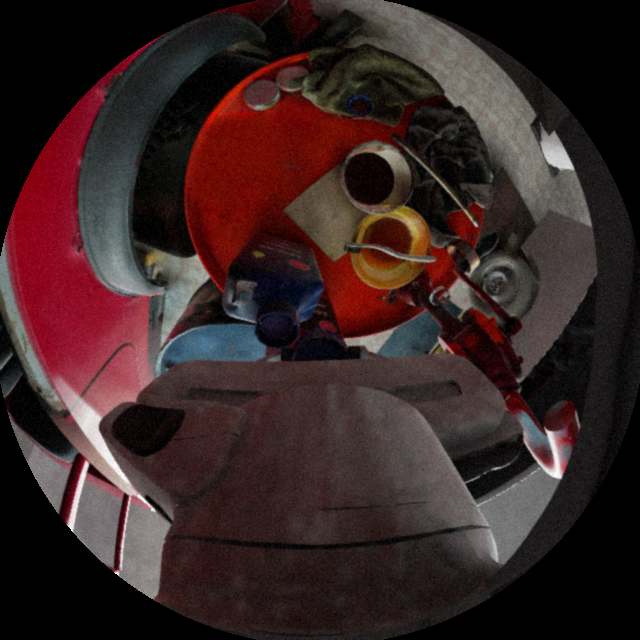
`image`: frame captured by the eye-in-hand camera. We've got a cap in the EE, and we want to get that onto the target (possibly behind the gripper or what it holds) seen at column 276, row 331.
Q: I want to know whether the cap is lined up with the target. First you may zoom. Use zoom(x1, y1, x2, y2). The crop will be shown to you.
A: zoom(190, 230, 400, 440)
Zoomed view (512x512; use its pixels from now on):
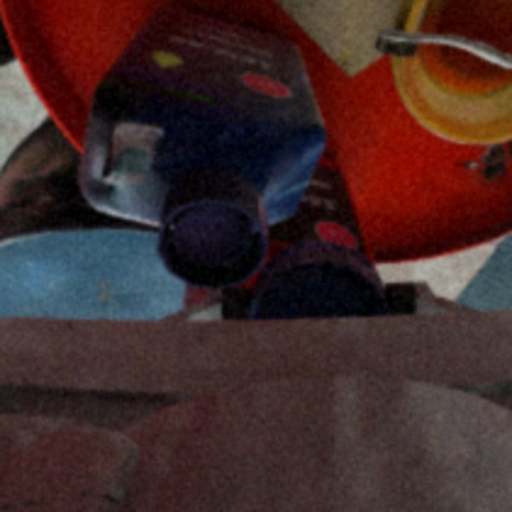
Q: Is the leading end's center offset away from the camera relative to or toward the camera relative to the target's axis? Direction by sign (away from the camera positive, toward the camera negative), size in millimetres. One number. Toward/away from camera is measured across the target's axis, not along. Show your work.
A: Leading end at [318, 306], target at [212, 247]
Gap along the axis ≈ 21.8 mm
Pushed straight on, it lands at [312, 268]
Its miss has a component of 26.8 px away from the camera
Scale that way ≈ 2.07 px/mm
Offset = 26.8 / 2.07 = 12.9 mm
Answer: 12.9
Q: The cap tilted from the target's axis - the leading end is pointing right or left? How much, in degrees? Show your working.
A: Leading end at [318, 306]
10 mm back along its center line: [319, 315]
If it were straight, that would be at [322, 325]
The difference has a component of 3.0 px left
At about 2.89 px/mm, that's 3.0 / 2.89 = 1.0 mm
Its back end leans asin(1.0 / 10) = 6° that way, so its leading end points right
Answer: Right, 6°
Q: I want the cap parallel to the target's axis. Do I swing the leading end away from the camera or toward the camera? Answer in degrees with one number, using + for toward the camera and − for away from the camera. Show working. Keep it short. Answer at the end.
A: If it were straight, the cap would be seen about 44° from end-on
It's seen about 18° from end-on
Its back end leans 44 - 18 = 26° toward the camera, so its leading end points away from the camera
Answer: 26
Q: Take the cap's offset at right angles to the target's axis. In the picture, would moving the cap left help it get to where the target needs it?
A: Yes
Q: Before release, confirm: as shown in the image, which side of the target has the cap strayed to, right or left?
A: Right
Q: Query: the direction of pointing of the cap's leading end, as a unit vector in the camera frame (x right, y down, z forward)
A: [-0.01, -0.16, 0.99]
